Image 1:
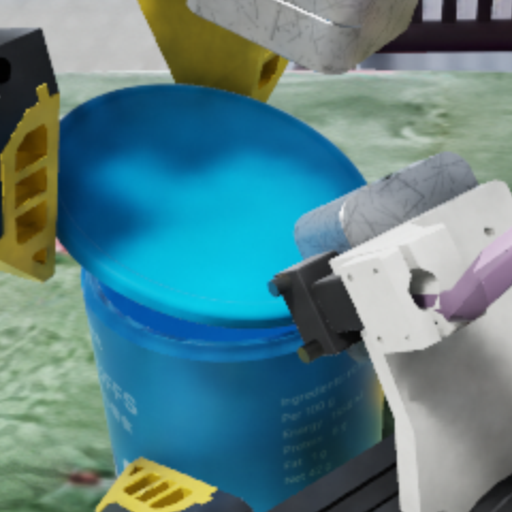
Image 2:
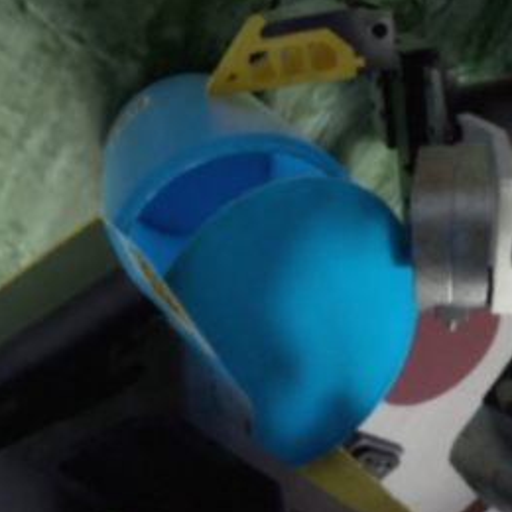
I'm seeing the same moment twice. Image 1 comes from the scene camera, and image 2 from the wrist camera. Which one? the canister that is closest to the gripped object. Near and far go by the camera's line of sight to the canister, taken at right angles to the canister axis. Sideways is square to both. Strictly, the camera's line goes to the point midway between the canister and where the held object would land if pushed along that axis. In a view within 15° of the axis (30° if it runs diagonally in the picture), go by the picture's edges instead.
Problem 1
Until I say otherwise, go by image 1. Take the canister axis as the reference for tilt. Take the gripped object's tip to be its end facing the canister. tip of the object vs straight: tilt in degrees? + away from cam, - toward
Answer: +9°

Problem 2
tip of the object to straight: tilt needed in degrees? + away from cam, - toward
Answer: -9°

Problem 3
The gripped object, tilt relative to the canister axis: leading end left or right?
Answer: left

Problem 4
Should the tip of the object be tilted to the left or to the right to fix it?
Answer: The tip should be tilted to the right.

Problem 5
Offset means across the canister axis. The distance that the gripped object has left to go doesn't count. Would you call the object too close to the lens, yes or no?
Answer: Yes

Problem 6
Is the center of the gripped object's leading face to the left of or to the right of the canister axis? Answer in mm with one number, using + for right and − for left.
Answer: -5
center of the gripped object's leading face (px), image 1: (207, 196)
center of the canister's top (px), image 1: (228, 250)
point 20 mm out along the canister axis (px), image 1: (224, 197)
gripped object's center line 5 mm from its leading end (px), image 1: (211, 183)
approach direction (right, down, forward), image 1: [0.14, 0.85, 0.50]
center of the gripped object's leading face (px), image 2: (298, 336)
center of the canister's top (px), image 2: (246, 271)
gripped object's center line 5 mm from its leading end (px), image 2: (308, 342)
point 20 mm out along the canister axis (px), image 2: (264, 305)
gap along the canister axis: 28 mm
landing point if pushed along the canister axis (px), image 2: (270, 288)
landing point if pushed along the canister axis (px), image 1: (214, 272)
